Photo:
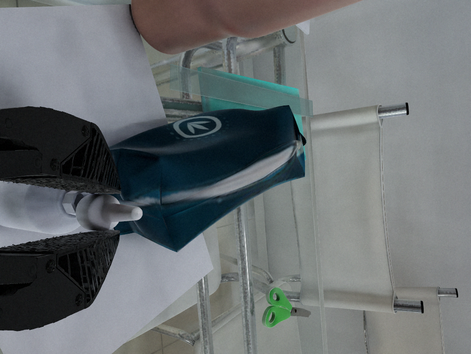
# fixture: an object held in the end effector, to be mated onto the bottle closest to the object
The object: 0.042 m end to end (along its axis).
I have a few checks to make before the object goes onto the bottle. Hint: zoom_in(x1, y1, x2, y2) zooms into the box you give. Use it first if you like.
zoom_in(60, 150, 160, 250)
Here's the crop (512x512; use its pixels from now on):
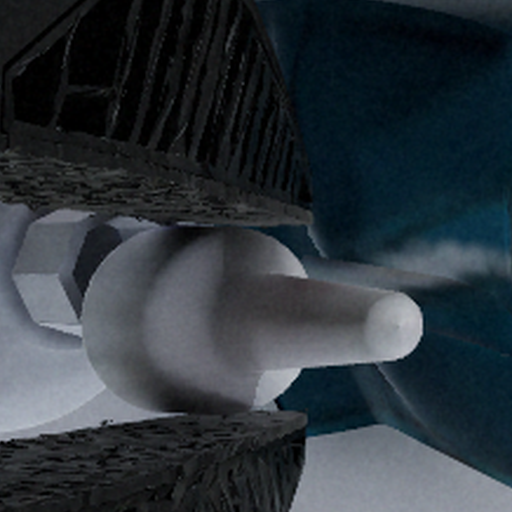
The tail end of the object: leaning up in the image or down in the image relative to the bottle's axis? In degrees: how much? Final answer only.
0°
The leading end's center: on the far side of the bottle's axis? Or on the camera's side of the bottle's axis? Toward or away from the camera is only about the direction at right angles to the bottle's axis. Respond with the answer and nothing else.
Far side
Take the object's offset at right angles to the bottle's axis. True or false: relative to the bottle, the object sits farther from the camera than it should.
True
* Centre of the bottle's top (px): (128, 269)
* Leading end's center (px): (168, 318)
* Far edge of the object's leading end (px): (253, 320)
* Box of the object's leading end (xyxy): [76, 226, 252, 411]
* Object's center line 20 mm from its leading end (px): (268, 321)
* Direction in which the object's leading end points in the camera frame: [-0.75, 0.05, 0.66]
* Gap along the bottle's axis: 3.6 mm
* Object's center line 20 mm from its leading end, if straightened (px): (265, 323)
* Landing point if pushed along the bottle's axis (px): (152, 317)
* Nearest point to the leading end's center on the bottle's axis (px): (144, 270)
